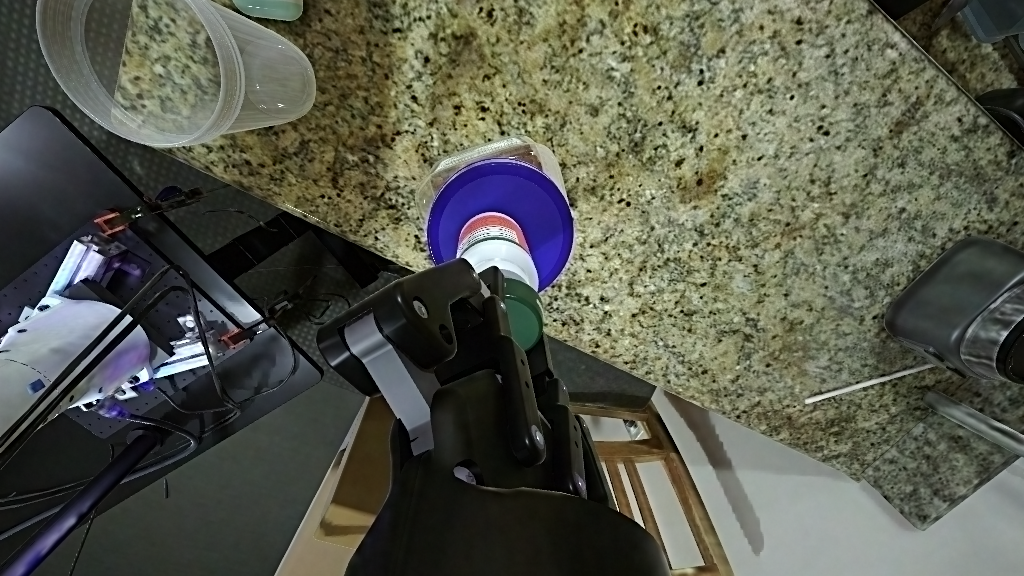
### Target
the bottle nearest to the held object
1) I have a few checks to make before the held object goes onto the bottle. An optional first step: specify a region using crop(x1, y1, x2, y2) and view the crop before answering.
crop(420, 230, 580, 390)
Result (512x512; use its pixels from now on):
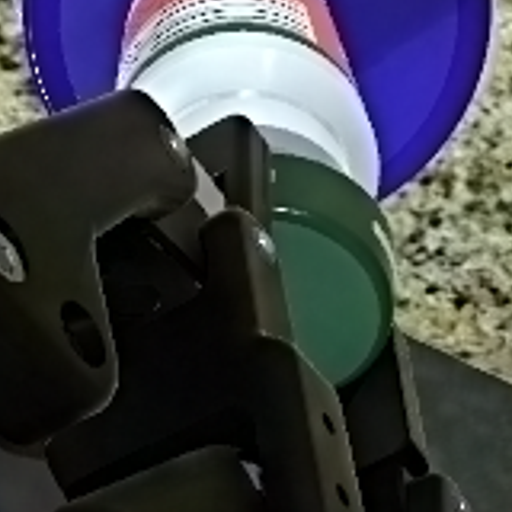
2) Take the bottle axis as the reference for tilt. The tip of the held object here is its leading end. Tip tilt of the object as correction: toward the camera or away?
As correction, the tip should be tilted 8° away from the camera.
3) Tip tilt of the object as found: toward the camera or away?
As found, the tip is tilted 8° toward the camera.
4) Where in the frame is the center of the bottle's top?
(249, 229)
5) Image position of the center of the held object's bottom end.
(276, 254)
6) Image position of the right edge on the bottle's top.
(361, 214)
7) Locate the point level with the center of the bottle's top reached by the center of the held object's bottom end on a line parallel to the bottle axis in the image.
(272, 227)
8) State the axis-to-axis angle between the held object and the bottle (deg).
13
